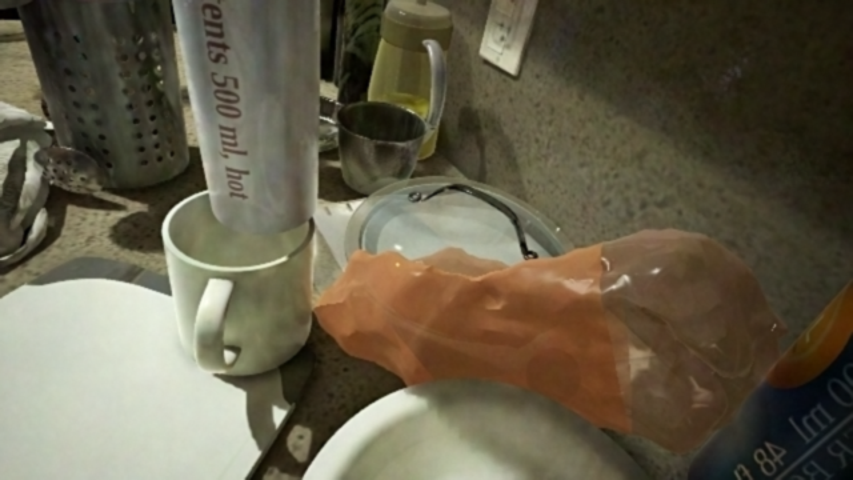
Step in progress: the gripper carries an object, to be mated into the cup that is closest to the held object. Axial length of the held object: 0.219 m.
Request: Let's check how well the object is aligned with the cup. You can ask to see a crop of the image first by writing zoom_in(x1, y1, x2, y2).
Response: zoom_in(0, 0, 450, 450)
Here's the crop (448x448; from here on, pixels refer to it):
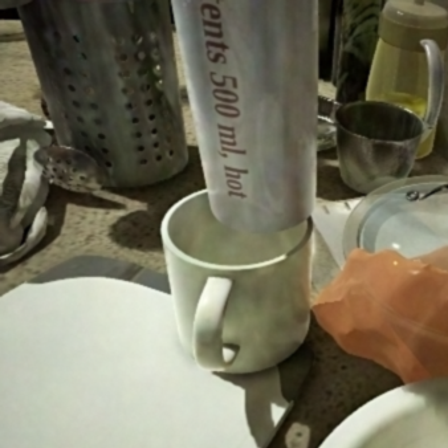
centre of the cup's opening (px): (240, 222)
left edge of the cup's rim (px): (167, 224)
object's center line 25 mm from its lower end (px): (262, 170)
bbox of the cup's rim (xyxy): [168, 187, 306, 265]
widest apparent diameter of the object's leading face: 105 px
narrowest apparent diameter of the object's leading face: 61 px
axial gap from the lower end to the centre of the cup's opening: 3.3 mm
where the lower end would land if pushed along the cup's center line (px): (264, 204)
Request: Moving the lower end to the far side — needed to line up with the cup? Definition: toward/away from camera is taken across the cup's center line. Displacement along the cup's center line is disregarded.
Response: no
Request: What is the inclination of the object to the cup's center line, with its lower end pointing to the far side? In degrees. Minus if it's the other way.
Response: 2.8
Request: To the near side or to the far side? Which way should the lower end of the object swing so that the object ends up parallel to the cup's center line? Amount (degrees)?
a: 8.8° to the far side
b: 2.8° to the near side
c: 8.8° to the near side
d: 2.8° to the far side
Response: b
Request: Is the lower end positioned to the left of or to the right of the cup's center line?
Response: right
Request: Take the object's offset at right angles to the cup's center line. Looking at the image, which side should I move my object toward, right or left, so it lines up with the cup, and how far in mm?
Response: Left, 16.0 mm
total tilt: 3.8°
